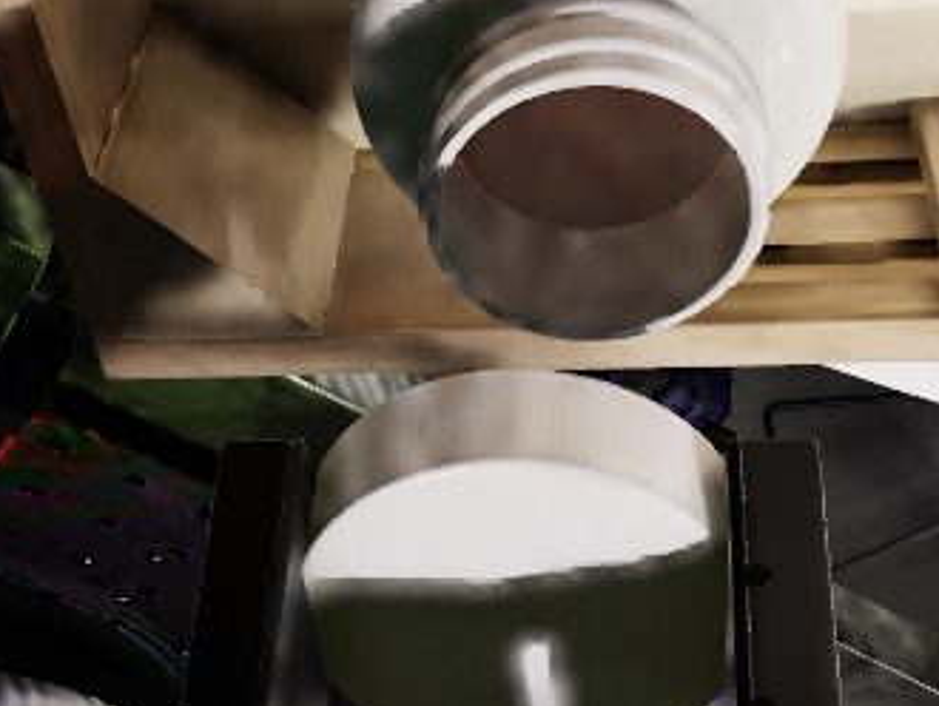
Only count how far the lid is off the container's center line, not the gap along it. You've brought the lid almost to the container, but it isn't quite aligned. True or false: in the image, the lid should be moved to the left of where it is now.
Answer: False
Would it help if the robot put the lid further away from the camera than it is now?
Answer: No
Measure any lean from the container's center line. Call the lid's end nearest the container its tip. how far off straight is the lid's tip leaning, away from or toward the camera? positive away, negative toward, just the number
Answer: +4°
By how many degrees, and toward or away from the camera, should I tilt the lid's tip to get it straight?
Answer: 4 degrees, toward the camera.
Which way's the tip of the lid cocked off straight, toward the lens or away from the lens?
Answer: Away
